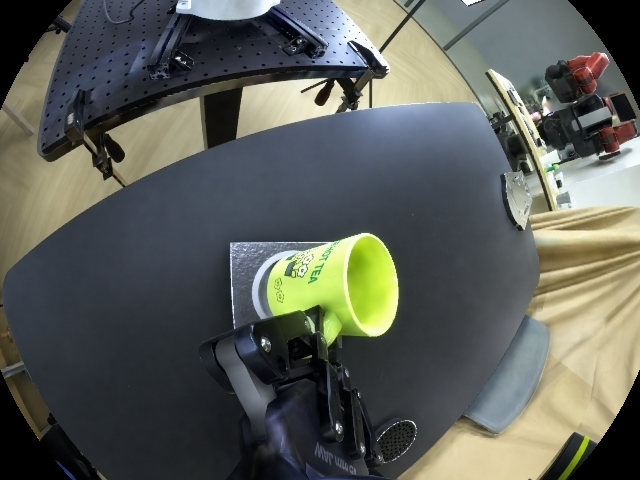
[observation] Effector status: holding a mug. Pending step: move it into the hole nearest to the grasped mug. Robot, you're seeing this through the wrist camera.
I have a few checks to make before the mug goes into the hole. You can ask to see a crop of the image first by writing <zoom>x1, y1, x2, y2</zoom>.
<zoom>200, 180, 420, 400</zoom>
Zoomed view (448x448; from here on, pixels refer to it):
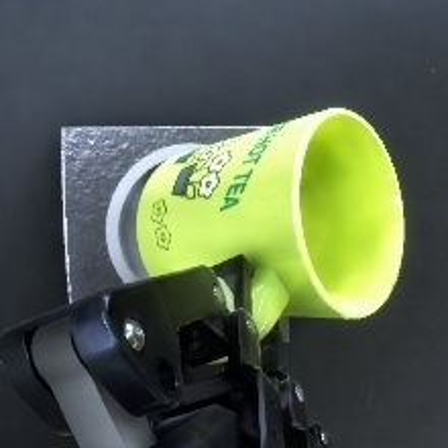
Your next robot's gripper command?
Swing the mug's tail end 13° down in the image and 23° towards the camera, pivoting on its leading end. Move the mug 0.8 mm down in the image and 1.2 mm away from the camera. Then push it straight in.
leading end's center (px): (200, 230)
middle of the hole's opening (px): (193, 229)
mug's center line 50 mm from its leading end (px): (273, 222)
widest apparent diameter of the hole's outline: 147 px
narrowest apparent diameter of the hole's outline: 143 px
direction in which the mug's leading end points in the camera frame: [-0.73, 0.22, 0.65]
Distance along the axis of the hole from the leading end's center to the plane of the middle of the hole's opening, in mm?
Hard to tell from this far: probably 0 to 21 mm. A closer look would settle it.
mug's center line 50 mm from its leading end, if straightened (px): (233, 237)
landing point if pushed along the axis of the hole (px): (191, 227)
